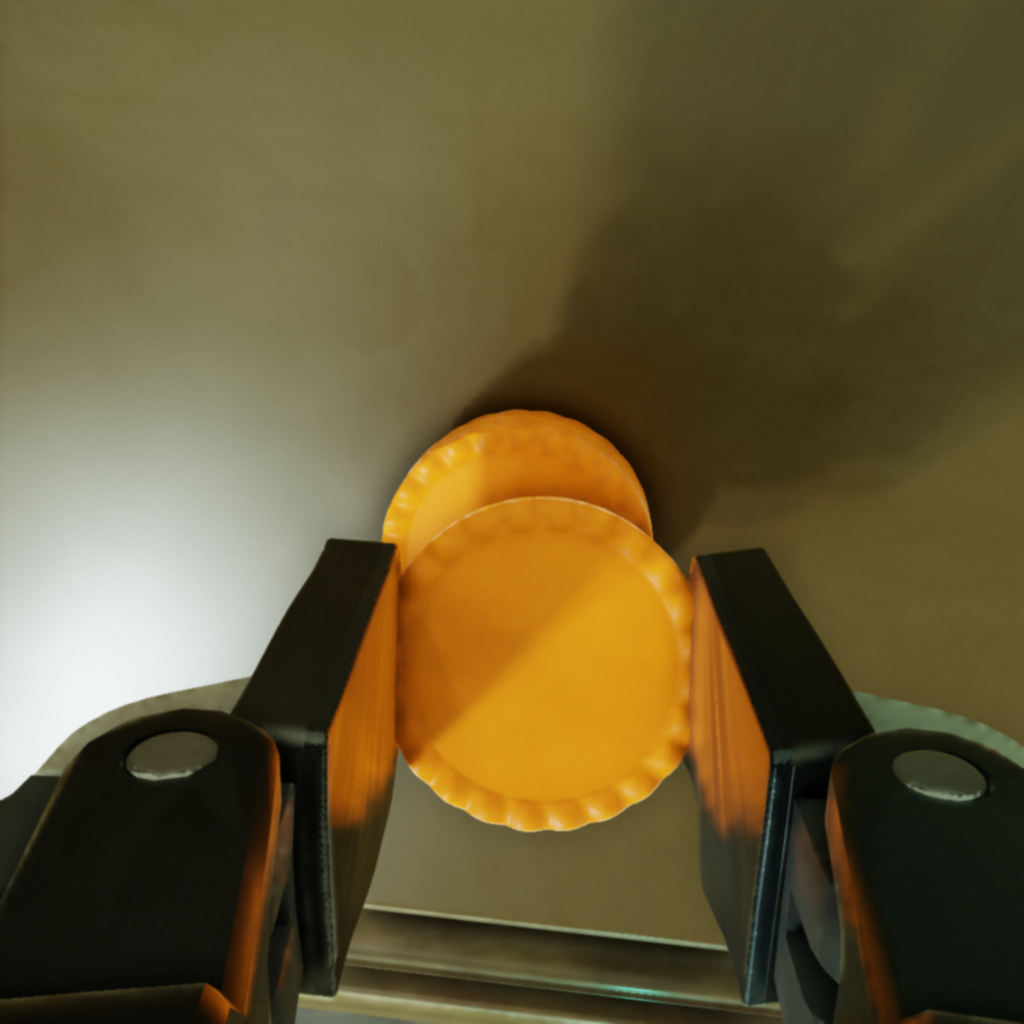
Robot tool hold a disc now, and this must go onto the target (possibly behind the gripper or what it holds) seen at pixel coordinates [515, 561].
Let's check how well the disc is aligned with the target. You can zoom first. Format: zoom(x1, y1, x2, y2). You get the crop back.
zoom(260, 230, 810, 780)
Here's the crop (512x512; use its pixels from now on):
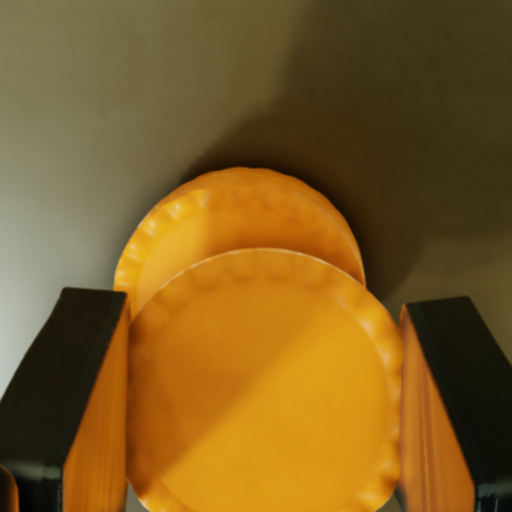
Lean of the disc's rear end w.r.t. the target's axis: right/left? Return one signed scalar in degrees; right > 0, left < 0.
2
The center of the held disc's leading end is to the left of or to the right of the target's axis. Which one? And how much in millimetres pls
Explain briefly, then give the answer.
Leading end at (262, 394), target at (238, 309)
Gap along the axis ≈ 17.5 mm
Pushed straight on, it lands at (270, 333)
Its miss has a component of 36.4 px right
Scale that way ≈ 8.0 px/mm
Offset = 36.4 / 8.0 = 4.6 mm
=> Right, 4.6 mm
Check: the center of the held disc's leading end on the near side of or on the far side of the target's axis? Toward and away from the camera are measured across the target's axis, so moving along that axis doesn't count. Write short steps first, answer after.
Leading end at (262, 394), target at (238, 309)
Gap along the axis ≈ 17.5 mm
Pushed straight on, it lands at (270, 333)
Its miss has a component of 18.0 px to the far side
Scale that way ≈ 7.43 px/mm
Offset = 18.0 / 7.43 = 2.4 mm
=> Far side
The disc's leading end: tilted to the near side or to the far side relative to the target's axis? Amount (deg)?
Far side, 15°
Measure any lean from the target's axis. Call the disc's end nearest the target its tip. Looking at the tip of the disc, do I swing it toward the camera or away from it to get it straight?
Toward
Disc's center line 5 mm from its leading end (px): (262, 404)
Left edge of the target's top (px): (111, 285)
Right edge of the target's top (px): (366, 332)
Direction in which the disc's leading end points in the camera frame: [0.02, -0.07, 1.00]
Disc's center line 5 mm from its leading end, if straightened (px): (259, 415)
